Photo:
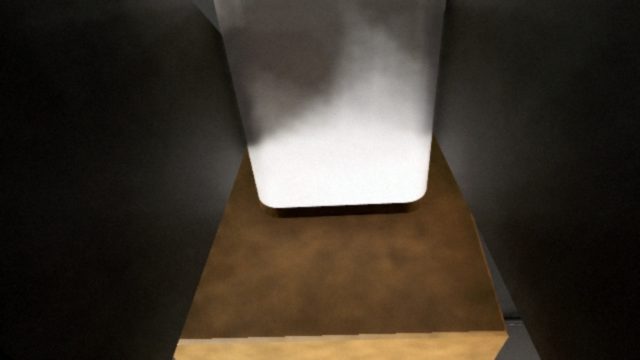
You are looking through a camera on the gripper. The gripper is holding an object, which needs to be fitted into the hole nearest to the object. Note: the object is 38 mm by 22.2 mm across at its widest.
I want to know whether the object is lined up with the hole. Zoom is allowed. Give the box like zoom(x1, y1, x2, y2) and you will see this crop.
zoom(130, 0, 470, 340)
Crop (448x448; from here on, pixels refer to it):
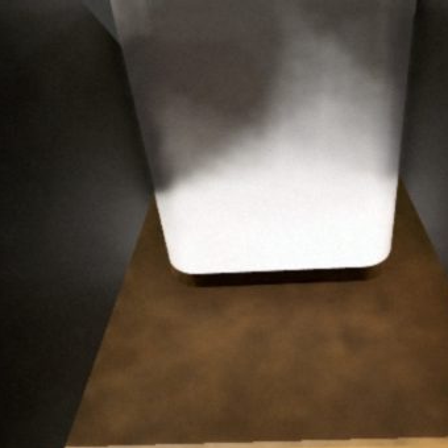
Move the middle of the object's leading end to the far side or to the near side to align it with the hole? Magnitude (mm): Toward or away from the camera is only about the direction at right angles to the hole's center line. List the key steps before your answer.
Leading end at (278, 228), hole at (278, 234)
Gap along the axis ≈ 4.4 mm
Pushed straight in, it lands at (278, 244)
Its miss has a component of 10.8 px to the near side
Scale that way ≈ 3.97 px/mm
Offset = 10.8 / 3.97 = 2.7 mm
So: far side, 2.7 mm
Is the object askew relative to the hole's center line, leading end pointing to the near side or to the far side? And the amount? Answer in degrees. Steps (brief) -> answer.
Leading end at (278, 228)
30 mm back along its center line: (268, 69)
If it were straight, that would be at (272, 83)
The difference has a component of 15.6 px to the far side
At about 3.83 px/mm, that's 15.6 / 3.83 = 4.1 mm
Its back end leans asin(4.1 / 30) = 8° that way, so its leading end points to the near side
So: near side, 8°
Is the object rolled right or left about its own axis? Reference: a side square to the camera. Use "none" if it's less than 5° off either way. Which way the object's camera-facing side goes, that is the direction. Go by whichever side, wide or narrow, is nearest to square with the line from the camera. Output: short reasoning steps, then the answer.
Across its leading end, its midline runs from (174, 233) to (384, 223)
Square to the camera, that would run from (173, 235) to (384, 221)
So it's rolled about 1° left
So: none
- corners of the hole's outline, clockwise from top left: (179, 195), (374, 186), (394, 279), (168, 288)
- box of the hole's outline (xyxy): [168, 186, 394, 288]
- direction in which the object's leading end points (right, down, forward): [0.08, 0.76, 0.64]
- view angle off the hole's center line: 43°
